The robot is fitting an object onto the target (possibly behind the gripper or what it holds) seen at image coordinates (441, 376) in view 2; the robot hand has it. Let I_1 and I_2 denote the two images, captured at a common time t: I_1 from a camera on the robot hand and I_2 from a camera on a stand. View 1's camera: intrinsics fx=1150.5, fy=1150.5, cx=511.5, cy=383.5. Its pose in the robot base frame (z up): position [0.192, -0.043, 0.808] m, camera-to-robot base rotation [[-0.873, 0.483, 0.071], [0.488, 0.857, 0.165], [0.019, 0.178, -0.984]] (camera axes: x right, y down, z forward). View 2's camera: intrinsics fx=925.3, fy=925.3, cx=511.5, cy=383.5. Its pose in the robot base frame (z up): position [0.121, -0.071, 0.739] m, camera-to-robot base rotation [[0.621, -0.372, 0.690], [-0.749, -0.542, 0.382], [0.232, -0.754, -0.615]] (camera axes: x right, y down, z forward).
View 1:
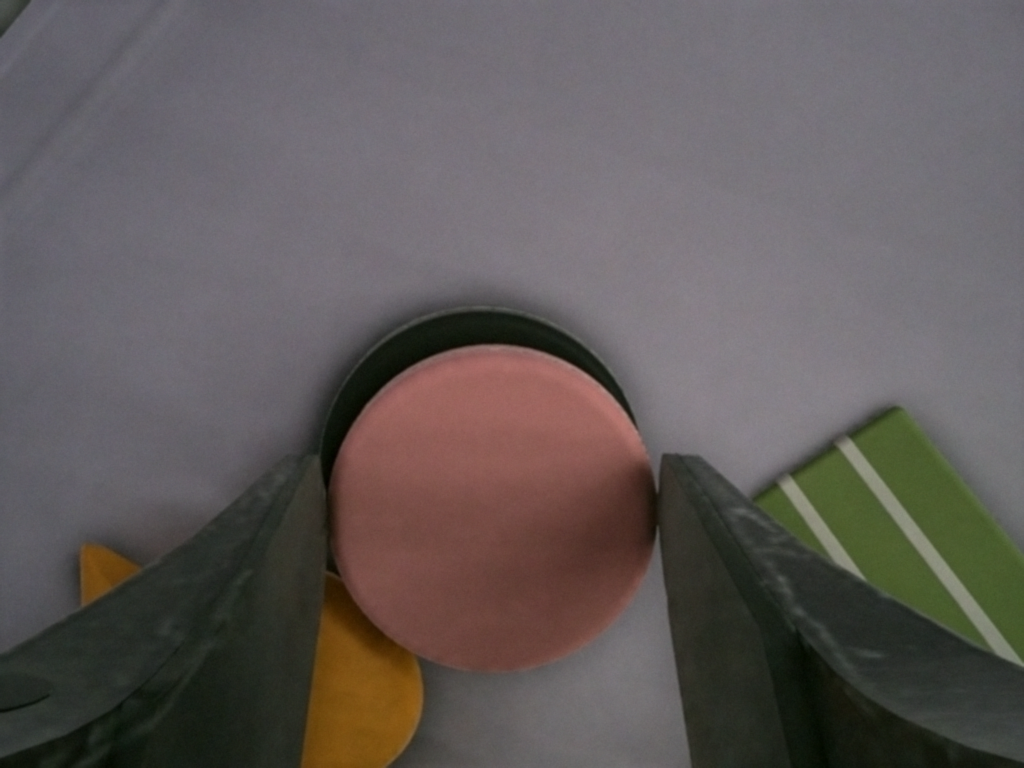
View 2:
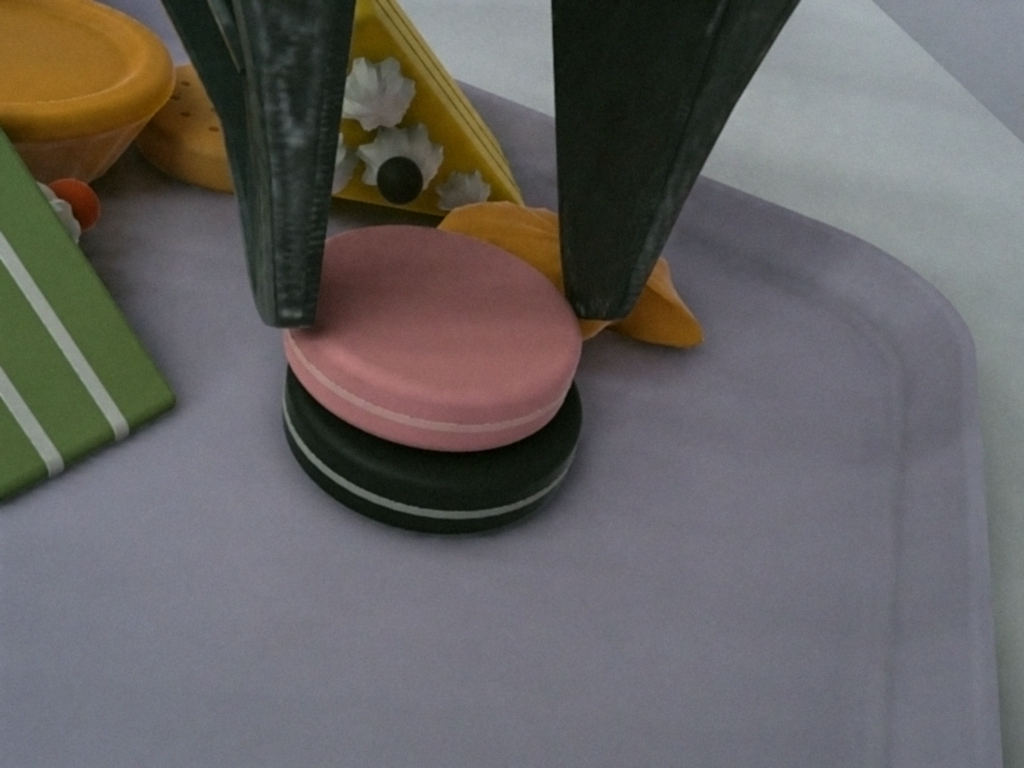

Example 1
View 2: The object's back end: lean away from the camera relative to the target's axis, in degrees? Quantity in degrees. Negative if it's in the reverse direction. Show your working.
Leading end at [427, 356]
10 mm back along its center line: [440, 304]
If it were straight, that would be at [439, 305]
The difference has a component of 0.6 px away from the camera
At about 3.79 px/mm, that's 0.6 / 3.79 = 0.2 mm
Its back end leans asin(0.2 / 10) = 1° that way, so its leading end points towards the camera
Final answer: 1

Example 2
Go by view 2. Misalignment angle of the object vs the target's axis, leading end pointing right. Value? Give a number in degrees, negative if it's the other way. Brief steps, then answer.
Leading end at [427, 356]
10 mm back along its center line: [440, 304]
If it were straight, that would be at [439, 305]
The difference has a component of 1.0 px right
At about 6.72 px/mm, that's 1.0 / 6.72 = 0.1 mm
Its back end leans asin(0.1 / 10) = 1° that way, so its leading end points left
Final answer: -1

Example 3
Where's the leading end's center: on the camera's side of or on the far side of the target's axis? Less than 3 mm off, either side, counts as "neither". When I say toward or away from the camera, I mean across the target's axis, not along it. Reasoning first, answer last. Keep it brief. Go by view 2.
View 2: leading end at [427, 356], target at [441, 376]
View 1: leading end at [493, 497], target at [481, 476]
Let g be the gap along the axis, d the offset away from view 2's camera, and s the offset to the right in view 2
s ≈ -2.7 mm
In view 2 it looks 2.4 mm out along the axis: 0.78 g + 0.62 d + 0.01 s = 2.4
In view 1 it looks 2.9 mm out along the axis: 0.26 g + 0.89 d - 0.39 s = 2.9
Solving: g = 1.9 mm, d = 1.5 mm
Final answer: neither

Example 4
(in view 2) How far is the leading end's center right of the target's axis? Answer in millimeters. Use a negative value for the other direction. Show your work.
Leading end at [427, 356], target at [441, 376]
Gap along the axis ≈ 1.9 mm
Pushed straight on, it lands at [425, 366]
Its miss has a component of 17.5 px left
Scale that way ≈ 6.41 px/mm
Offset = 17.5 / 6.41 = 2.7 mm
Final answer: -2.7

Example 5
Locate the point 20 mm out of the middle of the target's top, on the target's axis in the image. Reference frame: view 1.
[480, 516]

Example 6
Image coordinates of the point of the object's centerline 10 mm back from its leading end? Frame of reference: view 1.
[492, 518]

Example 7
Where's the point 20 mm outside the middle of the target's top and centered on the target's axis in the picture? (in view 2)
[467, 269]

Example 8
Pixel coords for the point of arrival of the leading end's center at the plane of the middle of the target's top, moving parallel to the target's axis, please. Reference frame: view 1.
[493, 493]

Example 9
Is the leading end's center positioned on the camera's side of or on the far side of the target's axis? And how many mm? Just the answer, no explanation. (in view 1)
far side, 2.6 mm
